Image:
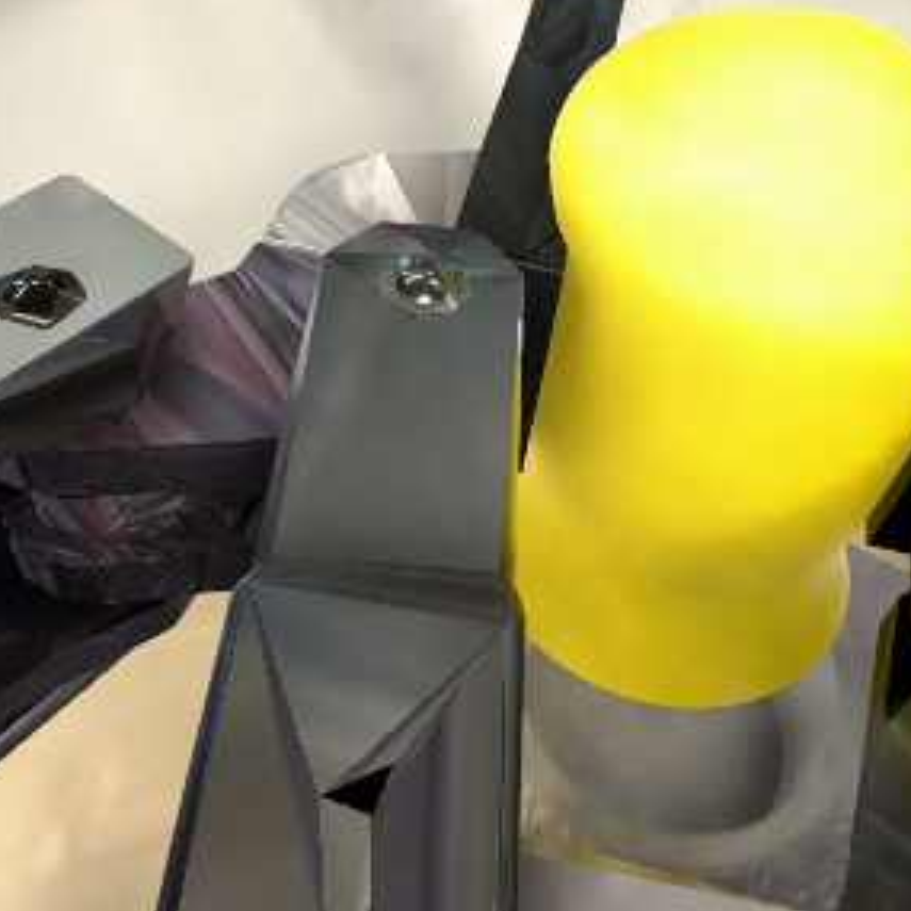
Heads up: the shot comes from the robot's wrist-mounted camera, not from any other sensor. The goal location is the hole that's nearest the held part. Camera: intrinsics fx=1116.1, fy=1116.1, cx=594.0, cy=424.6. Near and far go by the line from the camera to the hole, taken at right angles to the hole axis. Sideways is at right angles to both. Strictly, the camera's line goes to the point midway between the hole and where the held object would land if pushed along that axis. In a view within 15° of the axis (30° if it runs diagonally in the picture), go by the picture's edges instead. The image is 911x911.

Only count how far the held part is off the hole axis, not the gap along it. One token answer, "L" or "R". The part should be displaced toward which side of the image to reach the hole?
R

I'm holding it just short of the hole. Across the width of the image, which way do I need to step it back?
To the right.

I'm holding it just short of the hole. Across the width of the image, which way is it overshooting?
To the left.

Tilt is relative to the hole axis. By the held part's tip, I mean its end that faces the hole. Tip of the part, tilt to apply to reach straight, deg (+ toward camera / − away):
-9°

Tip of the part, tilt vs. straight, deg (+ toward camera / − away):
9°

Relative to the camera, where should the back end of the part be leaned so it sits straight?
Toward the camera
